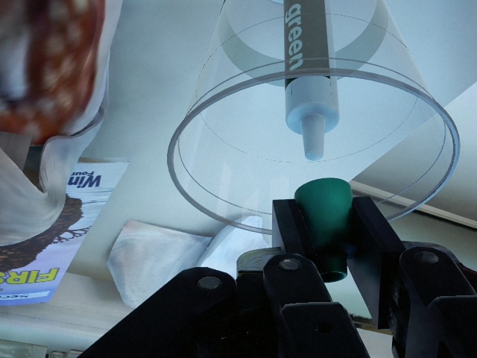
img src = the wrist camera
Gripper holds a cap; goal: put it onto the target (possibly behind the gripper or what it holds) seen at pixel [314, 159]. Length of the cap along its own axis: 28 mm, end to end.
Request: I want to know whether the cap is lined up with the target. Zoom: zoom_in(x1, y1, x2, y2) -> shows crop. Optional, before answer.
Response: zoom_in(220, 110, 390, 280)
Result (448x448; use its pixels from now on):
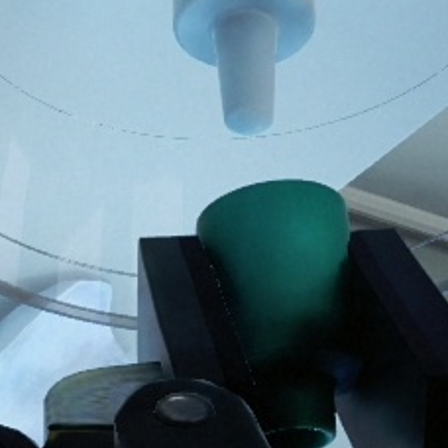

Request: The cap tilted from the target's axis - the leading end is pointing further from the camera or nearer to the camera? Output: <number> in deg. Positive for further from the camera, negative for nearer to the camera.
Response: -4

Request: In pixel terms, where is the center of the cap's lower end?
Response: (269, 212)

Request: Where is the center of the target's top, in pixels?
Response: (249, 130)

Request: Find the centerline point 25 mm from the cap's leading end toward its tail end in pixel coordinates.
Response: (287, 419)

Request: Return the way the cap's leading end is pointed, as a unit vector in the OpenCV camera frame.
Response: [-0.01, -0.88, 0.48]

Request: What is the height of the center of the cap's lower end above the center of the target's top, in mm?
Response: 11.7 mm

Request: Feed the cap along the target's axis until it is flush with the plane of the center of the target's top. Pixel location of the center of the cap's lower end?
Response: (263, 129)

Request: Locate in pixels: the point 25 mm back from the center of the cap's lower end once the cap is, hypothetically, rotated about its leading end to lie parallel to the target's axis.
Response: (282, 412)
